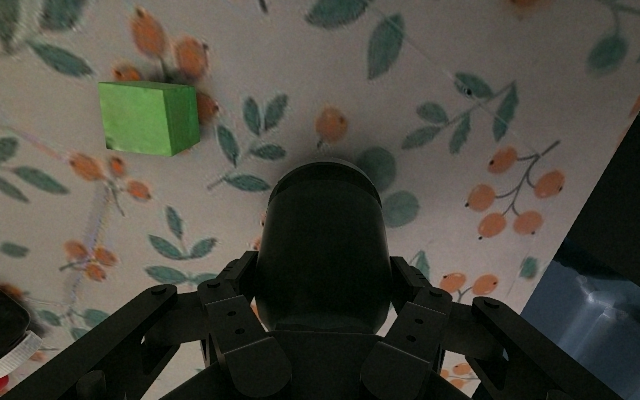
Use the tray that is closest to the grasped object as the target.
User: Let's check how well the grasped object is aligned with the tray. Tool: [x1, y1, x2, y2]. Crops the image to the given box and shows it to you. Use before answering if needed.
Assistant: [120, 80, 430, 390]
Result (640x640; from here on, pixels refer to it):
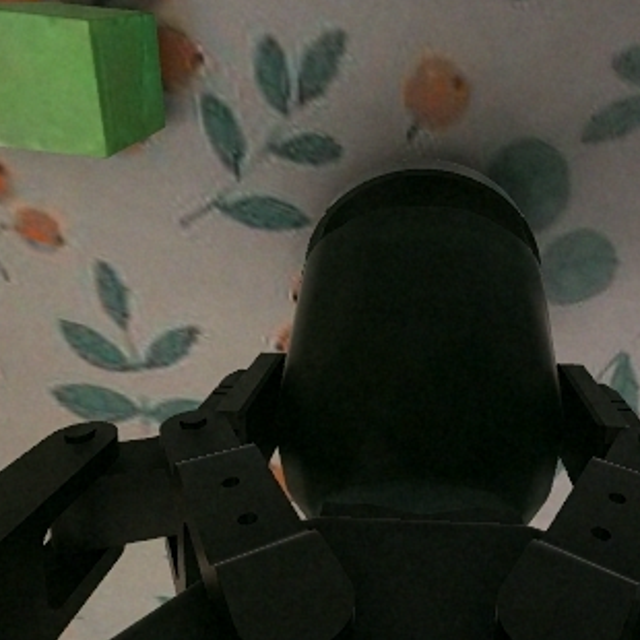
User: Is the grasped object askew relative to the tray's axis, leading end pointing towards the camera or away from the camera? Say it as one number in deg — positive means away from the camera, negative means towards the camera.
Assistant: -16
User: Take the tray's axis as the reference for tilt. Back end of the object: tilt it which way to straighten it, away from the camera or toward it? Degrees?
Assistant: Toward the camera, 16°
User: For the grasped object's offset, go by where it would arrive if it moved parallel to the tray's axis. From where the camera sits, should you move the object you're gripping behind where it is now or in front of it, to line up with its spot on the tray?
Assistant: Behind
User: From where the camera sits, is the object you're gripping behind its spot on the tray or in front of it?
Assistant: In front
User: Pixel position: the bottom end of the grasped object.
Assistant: (421, 301)
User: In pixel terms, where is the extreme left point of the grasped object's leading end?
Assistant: (300, 298)
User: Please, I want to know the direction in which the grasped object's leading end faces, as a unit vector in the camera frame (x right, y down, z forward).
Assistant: [0.03, -0.67, 0.75]
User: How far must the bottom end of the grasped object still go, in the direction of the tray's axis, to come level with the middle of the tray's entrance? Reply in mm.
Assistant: 19.5 mm
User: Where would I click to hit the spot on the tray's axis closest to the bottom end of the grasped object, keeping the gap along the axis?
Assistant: (421, 313)
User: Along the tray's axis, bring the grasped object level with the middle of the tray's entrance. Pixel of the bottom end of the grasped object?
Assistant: (422, 272)
